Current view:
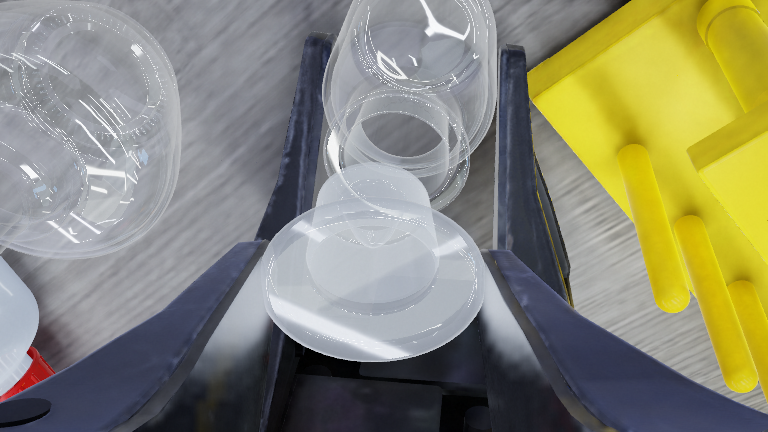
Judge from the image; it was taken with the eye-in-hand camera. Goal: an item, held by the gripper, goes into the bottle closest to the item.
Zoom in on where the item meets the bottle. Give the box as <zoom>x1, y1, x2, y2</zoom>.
<zoom>210, 0, 560, 350</zoom>
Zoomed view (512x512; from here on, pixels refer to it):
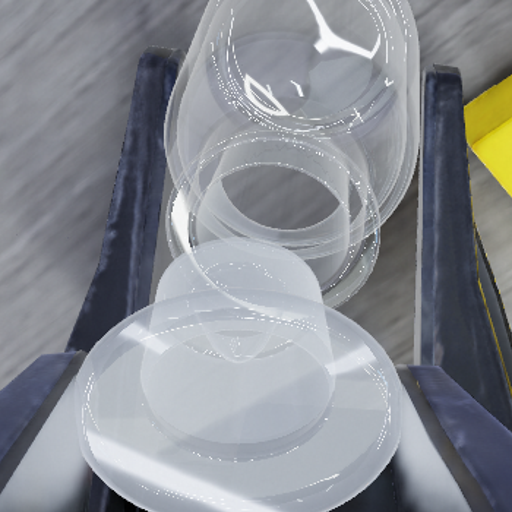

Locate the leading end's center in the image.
(238, 301)

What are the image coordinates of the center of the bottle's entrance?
(271, 236)

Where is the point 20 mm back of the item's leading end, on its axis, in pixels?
(238, 415)

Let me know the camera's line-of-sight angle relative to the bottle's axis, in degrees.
31 degrees

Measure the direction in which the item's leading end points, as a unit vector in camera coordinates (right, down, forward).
[-0.01, -0.68, 0.74]

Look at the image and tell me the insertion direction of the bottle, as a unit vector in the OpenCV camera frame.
[0.11, -0.56, 0.82]

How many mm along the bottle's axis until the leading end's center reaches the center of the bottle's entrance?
29.6 mm

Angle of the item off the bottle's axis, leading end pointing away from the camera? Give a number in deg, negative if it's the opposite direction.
-7

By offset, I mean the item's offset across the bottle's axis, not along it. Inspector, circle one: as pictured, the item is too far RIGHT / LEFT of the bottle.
Left

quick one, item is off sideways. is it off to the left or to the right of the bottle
to the left

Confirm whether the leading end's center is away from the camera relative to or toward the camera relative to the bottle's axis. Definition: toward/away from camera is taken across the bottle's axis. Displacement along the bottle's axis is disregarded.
Toward

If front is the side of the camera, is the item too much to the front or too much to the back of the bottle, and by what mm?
Too much to the front, 7.0 mm.

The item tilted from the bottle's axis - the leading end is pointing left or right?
Left

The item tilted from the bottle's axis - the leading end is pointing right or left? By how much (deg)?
Left, 8 degrees
